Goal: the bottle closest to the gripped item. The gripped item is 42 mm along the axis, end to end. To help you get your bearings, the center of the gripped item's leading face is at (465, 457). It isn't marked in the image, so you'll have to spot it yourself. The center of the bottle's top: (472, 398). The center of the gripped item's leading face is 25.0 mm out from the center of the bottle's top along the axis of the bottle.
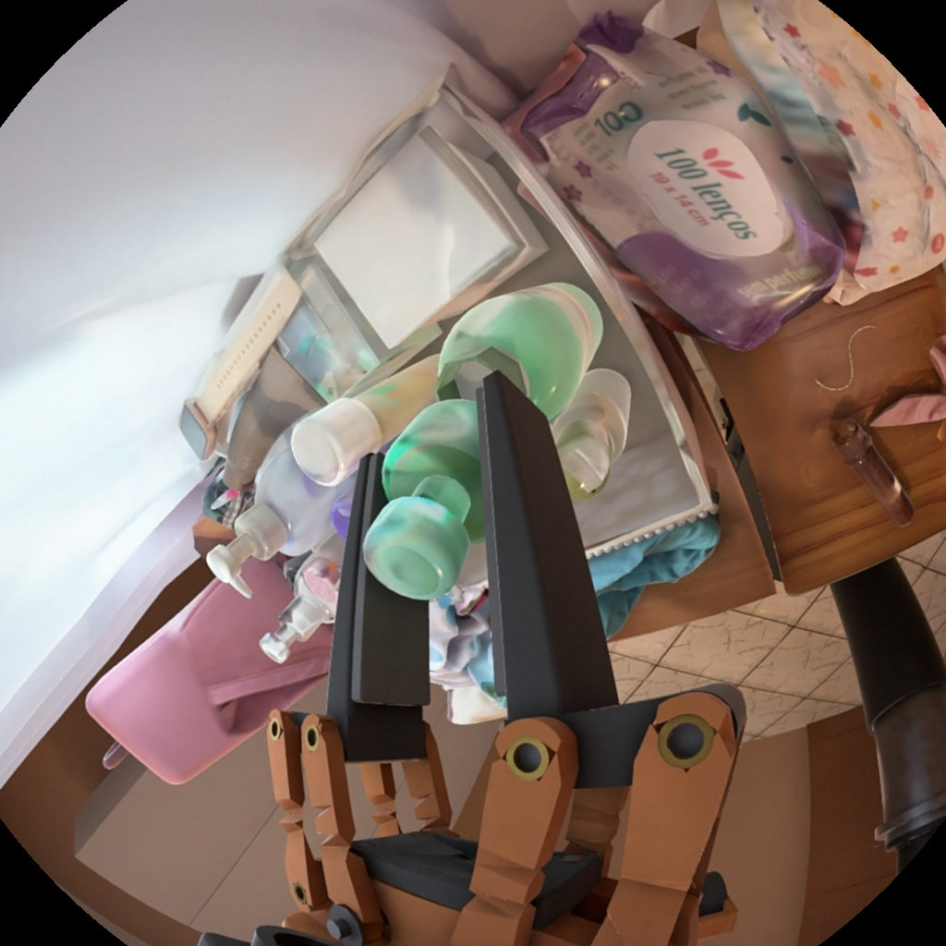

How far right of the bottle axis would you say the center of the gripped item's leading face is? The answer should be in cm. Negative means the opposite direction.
0.81
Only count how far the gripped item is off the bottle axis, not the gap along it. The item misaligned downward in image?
Yes
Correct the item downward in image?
No
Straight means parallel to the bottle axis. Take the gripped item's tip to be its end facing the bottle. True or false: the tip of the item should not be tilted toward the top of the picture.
True
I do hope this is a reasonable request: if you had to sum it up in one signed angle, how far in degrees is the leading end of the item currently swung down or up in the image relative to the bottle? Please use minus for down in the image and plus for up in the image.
+2.6°
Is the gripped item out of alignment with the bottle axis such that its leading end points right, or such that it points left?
Left
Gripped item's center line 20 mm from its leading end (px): (441, 502)
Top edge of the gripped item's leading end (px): (464, 398)
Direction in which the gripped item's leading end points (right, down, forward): [0.26, -0.54, 0.80]
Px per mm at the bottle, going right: 3.0
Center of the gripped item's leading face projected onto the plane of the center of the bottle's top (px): (496, 421)
